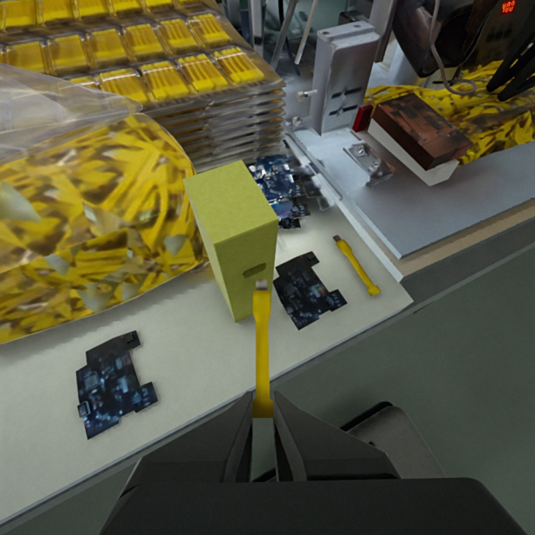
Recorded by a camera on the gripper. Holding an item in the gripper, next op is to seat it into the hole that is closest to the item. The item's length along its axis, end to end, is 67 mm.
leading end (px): (261, 279)
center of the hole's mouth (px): (254, 270)
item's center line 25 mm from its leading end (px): (262, 324)
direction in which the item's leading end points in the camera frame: [-0.02, -0.89, 0.45]
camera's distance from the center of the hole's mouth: 16.5 cm
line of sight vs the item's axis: 66°
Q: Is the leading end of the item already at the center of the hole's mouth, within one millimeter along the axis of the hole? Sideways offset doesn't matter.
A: no
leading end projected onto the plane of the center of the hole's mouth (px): (253, 265)
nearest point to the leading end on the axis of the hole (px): (262, 284)
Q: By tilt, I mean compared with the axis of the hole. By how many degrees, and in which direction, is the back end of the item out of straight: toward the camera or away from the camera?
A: 5°, toward the camera
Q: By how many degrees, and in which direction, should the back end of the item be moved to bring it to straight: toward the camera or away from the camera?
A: 5°, away from the camera
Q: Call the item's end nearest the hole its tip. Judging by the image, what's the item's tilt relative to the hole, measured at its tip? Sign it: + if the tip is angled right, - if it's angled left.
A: 25°
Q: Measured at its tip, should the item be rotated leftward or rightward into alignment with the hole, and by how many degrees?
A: Leftward, 25°
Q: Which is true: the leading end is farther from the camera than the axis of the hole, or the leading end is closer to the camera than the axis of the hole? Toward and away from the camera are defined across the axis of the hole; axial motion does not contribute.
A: closer
